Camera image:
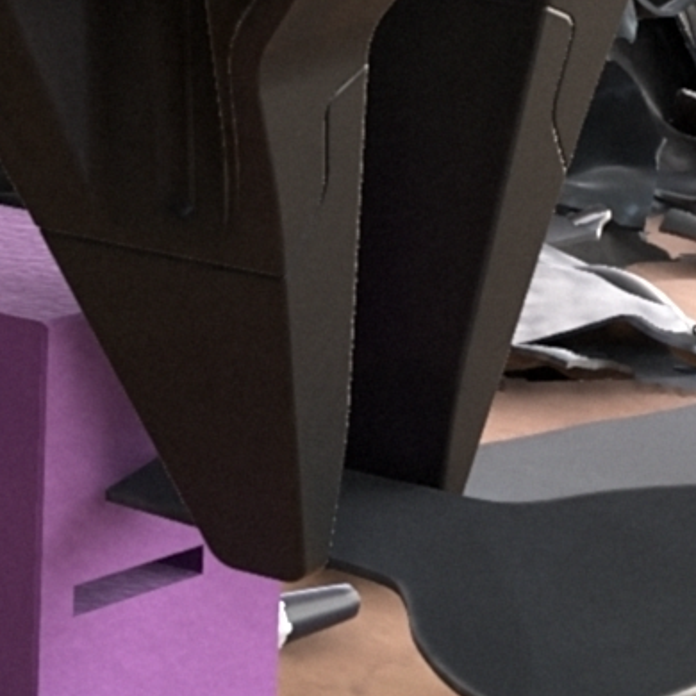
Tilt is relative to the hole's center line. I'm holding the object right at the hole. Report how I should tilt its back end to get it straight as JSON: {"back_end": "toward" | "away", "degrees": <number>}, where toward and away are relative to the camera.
{"back_end": "away", "degrees": 2}
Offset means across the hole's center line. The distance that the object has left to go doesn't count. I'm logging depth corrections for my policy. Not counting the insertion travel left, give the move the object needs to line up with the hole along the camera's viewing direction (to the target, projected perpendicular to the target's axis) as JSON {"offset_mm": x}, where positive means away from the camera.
{"offset_mm": 3.7}
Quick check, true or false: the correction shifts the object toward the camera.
False
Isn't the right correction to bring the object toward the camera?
No
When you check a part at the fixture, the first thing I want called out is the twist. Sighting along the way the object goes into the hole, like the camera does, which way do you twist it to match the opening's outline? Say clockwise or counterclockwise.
clockwise
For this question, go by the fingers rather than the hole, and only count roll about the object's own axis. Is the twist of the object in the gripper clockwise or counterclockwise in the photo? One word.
counterclockwise
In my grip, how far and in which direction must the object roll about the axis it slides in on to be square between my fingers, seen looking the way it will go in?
8° clockwise
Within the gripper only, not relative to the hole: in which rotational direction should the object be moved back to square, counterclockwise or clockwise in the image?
Clockwise
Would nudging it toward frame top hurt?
Yes
